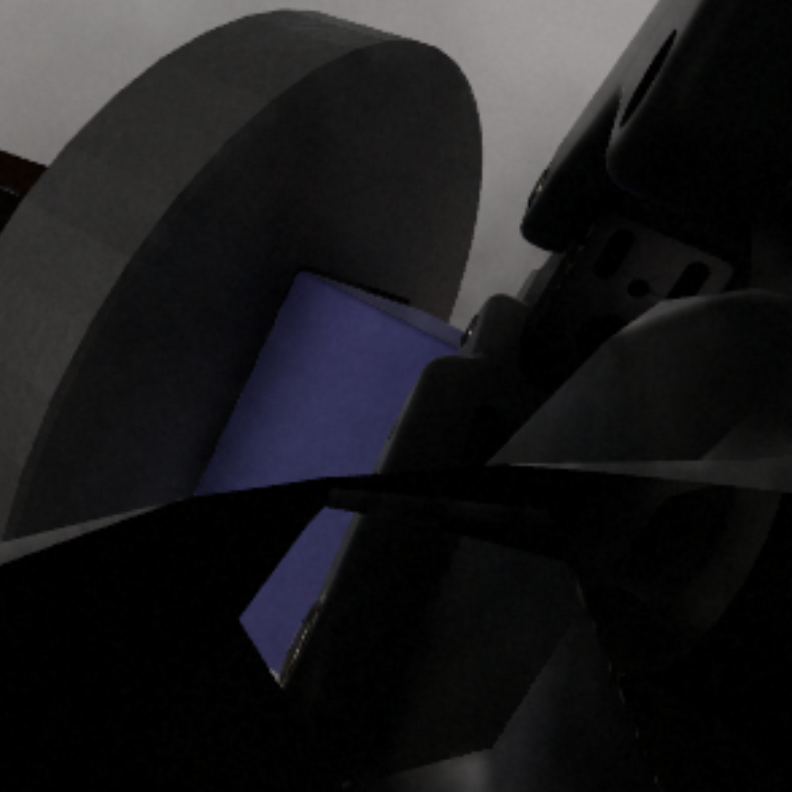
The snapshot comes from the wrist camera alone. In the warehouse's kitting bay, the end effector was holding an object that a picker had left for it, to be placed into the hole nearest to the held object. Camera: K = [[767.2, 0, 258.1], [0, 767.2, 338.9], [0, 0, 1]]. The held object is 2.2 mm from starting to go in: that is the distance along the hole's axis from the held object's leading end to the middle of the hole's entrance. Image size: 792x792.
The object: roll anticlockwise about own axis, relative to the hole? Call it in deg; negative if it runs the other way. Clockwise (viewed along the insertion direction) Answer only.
-0.4
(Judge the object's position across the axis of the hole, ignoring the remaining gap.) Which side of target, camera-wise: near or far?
Near.
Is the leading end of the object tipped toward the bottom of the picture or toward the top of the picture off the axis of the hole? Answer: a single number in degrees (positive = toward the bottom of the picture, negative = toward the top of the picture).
-1.0
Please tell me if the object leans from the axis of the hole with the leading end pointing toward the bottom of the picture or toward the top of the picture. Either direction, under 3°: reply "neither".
neither
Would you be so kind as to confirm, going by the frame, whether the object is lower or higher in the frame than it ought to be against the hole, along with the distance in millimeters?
Lower, 1.2 mm
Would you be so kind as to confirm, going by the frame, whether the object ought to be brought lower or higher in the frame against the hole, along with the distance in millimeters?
Higher, 1.2 mm
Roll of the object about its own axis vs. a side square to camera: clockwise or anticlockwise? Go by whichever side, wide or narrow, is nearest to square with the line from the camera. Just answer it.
Anticlockwise
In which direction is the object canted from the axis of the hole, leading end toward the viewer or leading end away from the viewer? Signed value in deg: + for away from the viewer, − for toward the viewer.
1.3
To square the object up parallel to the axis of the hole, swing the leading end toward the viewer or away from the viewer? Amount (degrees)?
1.3° toward
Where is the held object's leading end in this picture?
(302, 422)
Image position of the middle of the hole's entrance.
(303, 416)
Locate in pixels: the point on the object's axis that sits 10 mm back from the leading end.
(342, 448)
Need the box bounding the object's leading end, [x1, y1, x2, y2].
[153, 267, 415, 574]
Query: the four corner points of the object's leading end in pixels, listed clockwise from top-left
(297, 267), (415, 307), (306, 526), (153, 574)
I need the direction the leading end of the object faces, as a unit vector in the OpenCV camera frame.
[-0.76, -0.44, 0.48]
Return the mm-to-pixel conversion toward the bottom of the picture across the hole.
4.8
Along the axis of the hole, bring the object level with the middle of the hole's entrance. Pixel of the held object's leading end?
(294, 417)
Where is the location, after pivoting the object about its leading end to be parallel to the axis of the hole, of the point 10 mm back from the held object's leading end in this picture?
(343, 447)
